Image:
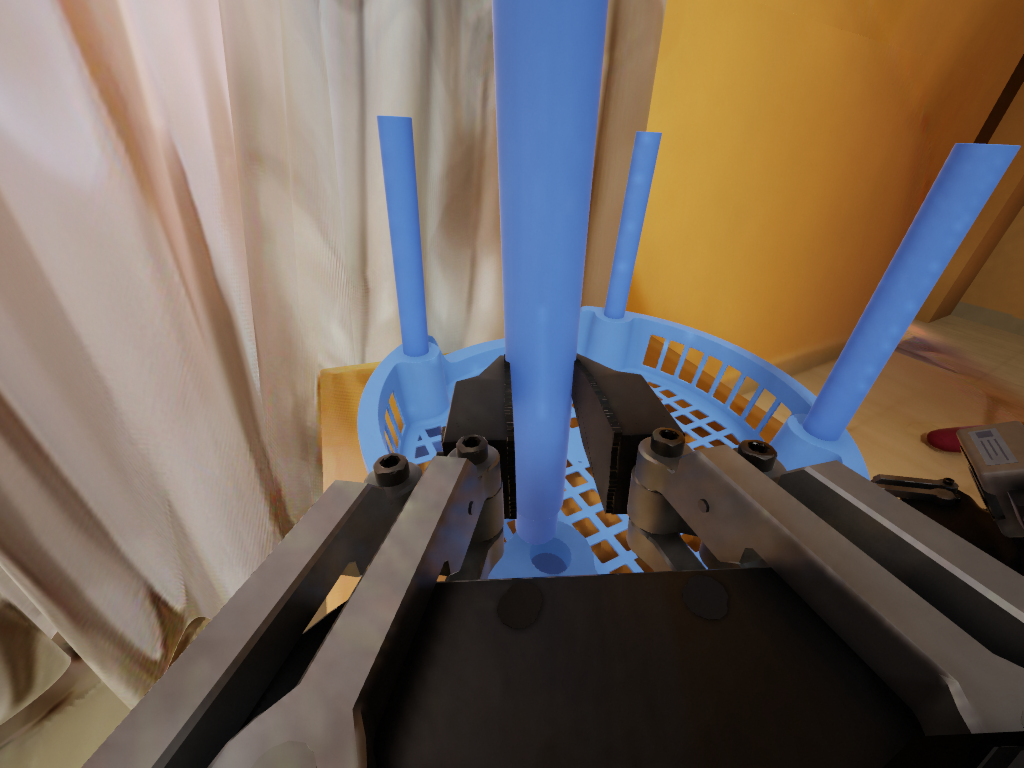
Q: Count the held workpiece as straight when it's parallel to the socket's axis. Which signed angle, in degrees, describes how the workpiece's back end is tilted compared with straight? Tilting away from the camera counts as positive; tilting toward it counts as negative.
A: -6°
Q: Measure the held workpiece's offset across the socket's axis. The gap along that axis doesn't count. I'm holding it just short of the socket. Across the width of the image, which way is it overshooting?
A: To the left.
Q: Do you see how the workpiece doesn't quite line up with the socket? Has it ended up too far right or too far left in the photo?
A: It's ended up too far left.
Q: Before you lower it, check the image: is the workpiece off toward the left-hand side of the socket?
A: Yes
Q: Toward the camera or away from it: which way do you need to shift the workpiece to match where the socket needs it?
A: Toward
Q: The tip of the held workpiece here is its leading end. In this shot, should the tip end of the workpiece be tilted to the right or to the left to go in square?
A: It should be tilted to the left.
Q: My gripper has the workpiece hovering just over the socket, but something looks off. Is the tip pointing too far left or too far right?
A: Too far right.
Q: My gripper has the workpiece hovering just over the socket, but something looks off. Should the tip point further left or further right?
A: Further left.
